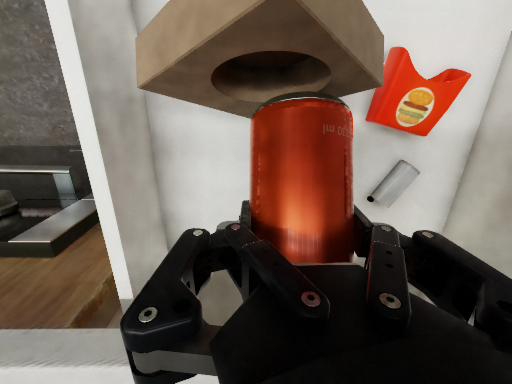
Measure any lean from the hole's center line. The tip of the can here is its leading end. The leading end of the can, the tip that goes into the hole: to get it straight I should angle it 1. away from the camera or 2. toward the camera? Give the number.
2
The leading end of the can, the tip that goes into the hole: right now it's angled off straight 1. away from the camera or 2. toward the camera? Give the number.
1
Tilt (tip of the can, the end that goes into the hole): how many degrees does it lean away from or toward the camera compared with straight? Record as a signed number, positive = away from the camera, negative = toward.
4°
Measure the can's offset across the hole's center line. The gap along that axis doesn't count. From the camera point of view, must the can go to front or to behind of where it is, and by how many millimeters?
To front, 24.1 mm
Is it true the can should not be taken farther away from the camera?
Yes
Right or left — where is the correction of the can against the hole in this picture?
Left
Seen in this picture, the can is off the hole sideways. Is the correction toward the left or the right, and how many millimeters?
Toward the left, 17.8 mm
